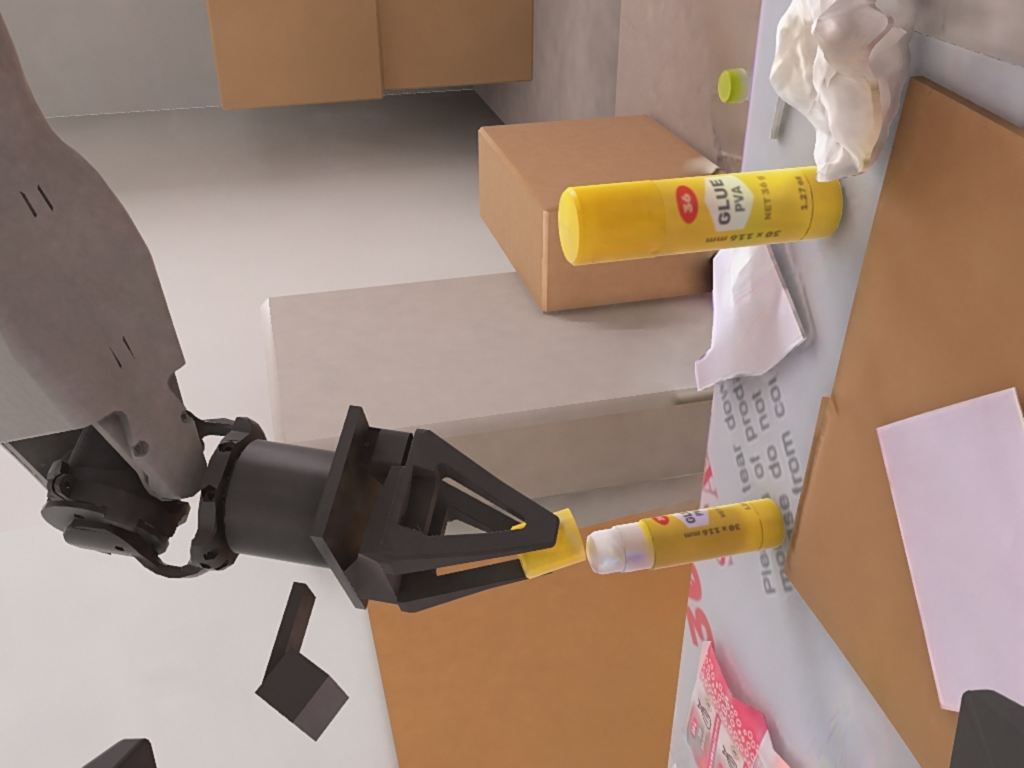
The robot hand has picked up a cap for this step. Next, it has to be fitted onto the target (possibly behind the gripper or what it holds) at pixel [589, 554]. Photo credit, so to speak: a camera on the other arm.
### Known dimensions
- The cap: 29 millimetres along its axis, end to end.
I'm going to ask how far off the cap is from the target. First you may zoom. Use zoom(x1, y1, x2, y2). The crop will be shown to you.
zoom(520, 440, 650, 570)
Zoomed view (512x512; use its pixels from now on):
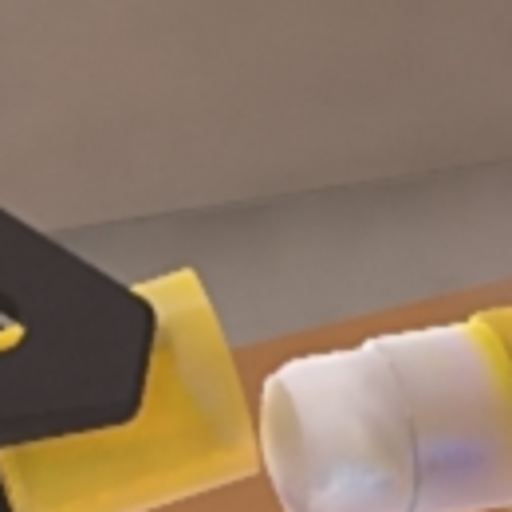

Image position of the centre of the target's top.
(274, 450)

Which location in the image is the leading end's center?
(222, 370)

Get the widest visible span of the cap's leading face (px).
214

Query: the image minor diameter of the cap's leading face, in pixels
25

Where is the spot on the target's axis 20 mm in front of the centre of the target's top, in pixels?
(116, 478)

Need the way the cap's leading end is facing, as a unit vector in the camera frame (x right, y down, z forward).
[0.95, -0.30, 0.10]

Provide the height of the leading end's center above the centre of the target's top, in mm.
5.1

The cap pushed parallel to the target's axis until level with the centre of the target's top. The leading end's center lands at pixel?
(262, 363)

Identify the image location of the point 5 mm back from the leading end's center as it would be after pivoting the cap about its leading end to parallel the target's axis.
(182, 376)

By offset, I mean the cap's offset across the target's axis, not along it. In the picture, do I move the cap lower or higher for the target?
Move it lower in the picture.

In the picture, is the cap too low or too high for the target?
It's too high in the picture.

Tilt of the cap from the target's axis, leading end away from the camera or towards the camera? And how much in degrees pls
8.5° towards

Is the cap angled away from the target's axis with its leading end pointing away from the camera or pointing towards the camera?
Towards

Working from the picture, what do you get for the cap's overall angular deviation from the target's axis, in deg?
12.1

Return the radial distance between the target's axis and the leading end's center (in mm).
10.8
